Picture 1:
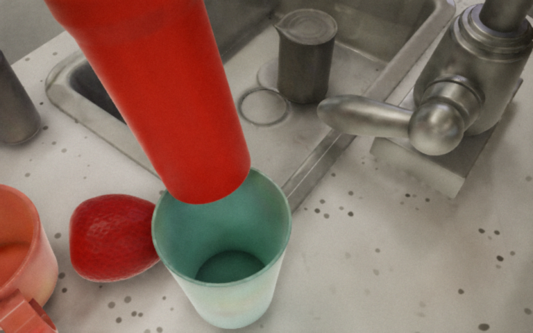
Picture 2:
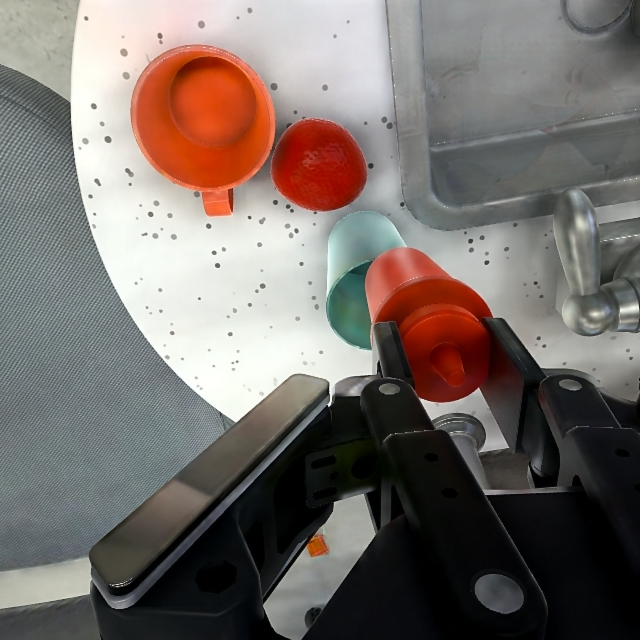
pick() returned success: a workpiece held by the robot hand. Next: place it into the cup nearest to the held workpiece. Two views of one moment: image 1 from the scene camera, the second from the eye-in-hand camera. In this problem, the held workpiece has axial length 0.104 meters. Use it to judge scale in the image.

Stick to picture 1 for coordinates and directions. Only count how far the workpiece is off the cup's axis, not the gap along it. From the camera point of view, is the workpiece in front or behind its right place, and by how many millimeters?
Behind, 16.4 mm

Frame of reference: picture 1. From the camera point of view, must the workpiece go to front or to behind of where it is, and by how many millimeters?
To front, 16.4 mm

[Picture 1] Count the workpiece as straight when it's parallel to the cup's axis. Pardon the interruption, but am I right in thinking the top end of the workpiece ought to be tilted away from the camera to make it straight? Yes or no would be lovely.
No

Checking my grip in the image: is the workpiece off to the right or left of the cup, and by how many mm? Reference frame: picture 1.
Left, 1.8 mm

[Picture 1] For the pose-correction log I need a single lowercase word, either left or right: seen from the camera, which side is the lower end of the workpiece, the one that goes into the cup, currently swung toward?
right

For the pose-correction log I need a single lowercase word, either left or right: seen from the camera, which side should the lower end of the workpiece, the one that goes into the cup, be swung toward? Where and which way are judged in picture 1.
left
